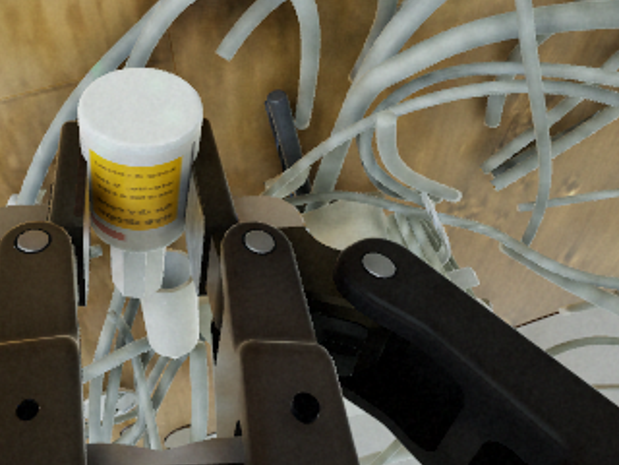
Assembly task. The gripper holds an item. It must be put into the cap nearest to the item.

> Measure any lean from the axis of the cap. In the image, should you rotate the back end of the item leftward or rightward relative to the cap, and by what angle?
Leftward, 6°
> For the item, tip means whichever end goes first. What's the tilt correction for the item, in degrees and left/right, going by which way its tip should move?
6° right
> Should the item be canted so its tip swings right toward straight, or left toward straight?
Right
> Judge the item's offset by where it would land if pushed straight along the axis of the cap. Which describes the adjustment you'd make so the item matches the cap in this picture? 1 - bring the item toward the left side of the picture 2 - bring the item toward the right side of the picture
2
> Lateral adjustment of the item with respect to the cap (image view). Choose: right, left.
Right
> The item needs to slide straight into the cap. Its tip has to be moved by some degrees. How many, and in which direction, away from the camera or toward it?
16 degrees, toward the camera.
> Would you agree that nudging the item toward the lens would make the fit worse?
Yes
